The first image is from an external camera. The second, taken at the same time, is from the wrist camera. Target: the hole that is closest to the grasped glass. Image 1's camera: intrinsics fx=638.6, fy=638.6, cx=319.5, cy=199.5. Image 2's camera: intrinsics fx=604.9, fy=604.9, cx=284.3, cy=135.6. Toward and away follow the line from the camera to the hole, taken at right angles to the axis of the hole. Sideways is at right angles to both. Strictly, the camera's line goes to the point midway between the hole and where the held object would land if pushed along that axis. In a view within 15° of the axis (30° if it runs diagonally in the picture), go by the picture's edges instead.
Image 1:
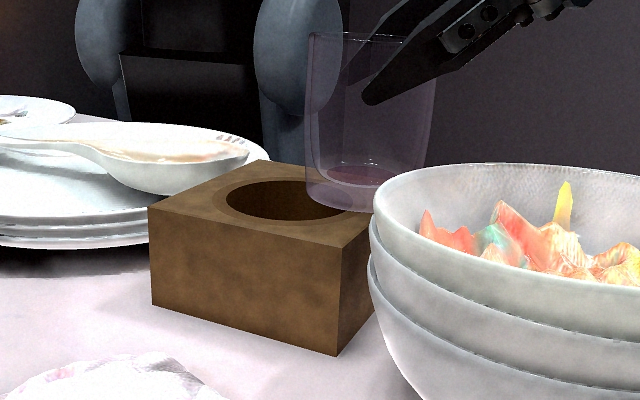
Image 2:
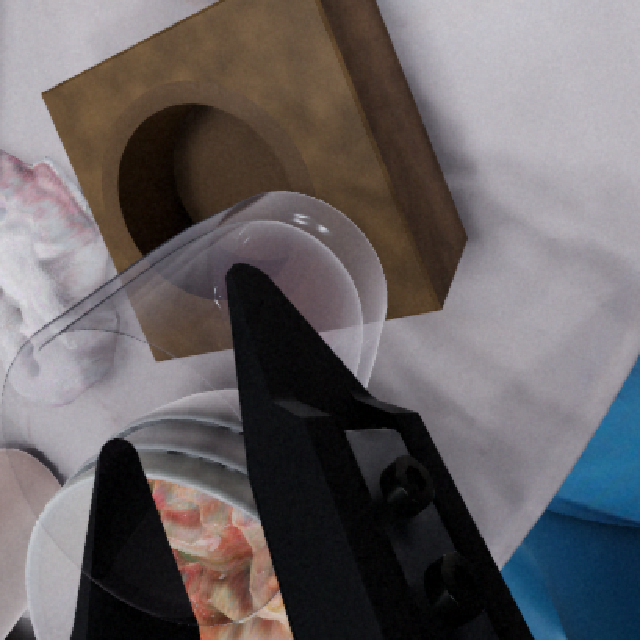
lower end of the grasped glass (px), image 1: (360, 195)
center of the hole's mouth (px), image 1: (289, 198)
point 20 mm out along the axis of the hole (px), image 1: (290, 154)
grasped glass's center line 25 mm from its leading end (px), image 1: (365, 140)
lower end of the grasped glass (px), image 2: (294, 280)
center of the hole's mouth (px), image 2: (201, 205)
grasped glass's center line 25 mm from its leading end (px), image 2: (252, 331)
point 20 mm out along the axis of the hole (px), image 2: (157, 232)
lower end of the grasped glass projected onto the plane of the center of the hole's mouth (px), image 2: (295, 279)
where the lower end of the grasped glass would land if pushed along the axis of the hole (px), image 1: (360, 197)
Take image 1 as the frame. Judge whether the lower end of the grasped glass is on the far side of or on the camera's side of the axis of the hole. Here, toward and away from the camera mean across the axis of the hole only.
far side
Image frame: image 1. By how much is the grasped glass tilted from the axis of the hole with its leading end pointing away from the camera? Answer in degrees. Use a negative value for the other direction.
-1
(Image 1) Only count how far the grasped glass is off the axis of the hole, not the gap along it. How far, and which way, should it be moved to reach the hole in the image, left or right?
31 mm left
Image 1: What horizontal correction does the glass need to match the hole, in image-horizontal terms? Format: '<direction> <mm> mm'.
left 31 mm
